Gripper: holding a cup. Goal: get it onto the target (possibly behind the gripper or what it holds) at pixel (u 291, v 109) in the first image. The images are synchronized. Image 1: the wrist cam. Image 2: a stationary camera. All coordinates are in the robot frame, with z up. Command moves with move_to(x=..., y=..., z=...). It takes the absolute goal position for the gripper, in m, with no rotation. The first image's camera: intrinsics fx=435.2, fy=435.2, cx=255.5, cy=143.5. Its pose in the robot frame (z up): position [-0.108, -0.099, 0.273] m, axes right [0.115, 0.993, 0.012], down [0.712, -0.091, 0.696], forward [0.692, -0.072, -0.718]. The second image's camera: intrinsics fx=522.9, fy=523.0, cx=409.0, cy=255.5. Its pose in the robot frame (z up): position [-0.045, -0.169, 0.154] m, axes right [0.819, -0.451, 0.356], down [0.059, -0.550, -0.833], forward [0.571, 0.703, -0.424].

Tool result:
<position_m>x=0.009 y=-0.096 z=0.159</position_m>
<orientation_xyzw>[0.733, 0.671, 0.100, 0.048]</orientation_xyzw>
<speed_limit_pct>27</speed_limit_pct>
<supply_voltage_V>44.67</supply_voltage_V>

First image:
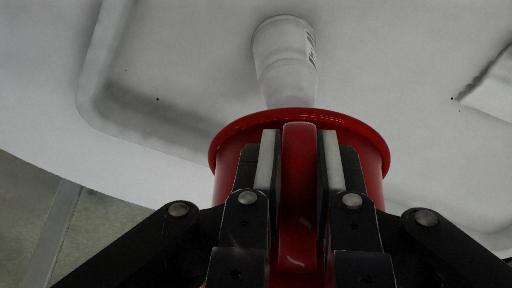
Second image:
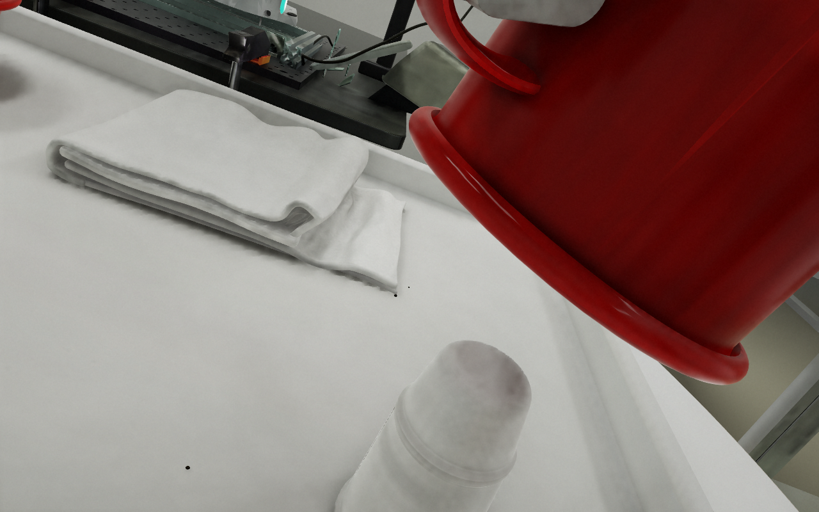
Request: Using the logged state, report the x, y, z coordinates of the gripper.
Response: x=0.009 y=-0.096 z=0.159

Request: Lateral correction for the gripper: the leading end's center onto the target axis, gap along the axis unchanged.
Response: move_to(x=0.009, y=-0.096, z=0.159)

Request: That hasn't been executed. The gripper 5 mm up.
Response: move_to(x=0.009, y=-0.096, z=0.164)
